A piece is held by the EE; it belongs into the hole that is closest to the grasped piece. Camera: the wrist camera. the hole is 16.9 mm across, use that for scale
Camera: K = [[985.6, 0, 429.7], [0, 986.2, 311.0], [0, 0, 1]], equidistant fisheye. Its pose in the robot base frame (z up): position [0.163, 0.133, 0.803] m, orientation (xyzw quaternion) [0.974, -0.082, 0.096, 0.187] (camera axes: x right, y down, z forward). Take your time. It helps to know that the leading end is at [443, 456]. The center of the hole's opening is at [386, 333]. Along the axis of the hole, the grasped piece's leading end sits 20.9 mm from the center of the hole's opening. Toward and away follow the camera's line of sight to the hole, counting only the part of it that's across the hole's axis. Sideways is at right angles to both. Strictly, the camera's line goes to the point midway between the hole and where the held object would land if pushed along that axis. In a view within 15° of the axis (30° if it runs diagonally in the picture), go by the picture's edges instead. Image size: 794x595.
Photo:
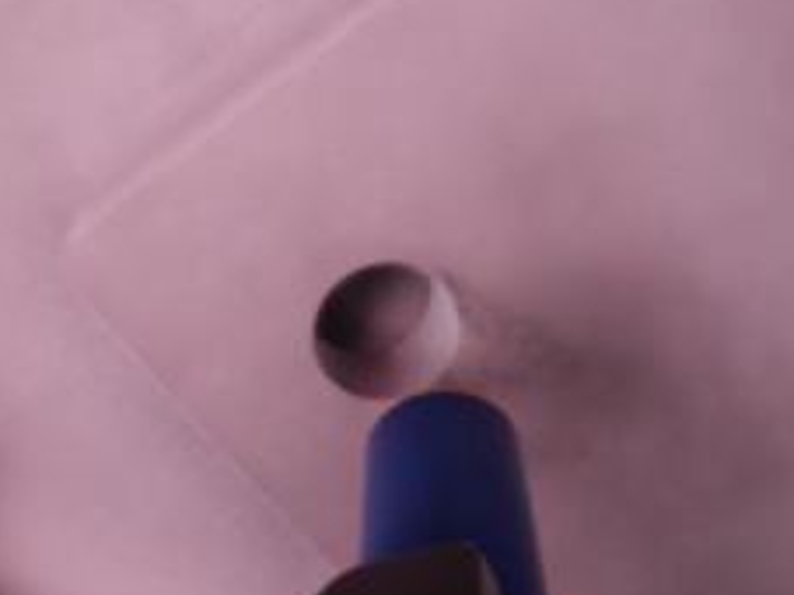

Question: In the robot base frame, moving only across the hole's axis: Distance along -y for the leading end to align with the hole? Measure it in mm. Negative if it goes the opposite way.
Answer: -5
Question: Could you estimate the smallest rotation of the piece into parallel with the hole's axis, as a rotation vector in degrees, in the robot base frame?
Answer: [-4, 12, 0]
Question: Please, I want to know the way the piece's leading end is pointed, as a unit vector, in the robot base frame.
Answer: [0.21, 0.07, -0.98]
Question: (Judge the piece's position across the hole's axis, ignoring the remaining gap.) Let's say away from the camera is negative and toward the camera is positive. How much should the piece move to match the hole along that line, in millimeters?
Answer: +5 mm
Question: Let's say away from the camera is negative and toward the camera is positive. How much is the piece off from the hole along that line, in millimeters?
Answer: -5 mm
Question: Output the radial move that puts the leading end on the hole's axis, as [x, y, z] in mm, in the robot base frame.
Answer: [-1.2, 5.1, 0.0]
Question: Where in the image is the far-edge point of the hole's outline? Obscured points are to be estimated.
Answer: [414, 392]
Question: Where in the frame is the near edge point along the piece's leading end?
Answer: [413, 393]
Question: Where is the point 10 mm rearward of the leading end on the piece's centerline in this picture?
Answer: [447, 519]
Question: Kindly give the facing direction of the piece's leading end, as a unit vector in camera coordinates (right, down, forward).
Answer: [-0.02, -0.45, 0.90]
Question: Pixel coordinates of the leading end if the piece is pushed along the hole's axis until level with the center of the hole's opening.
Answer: [402, 370]
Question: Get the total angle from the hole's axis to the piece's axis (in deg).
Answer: 13
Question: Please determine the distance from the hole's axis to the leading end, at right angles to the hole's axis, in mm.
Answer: 5
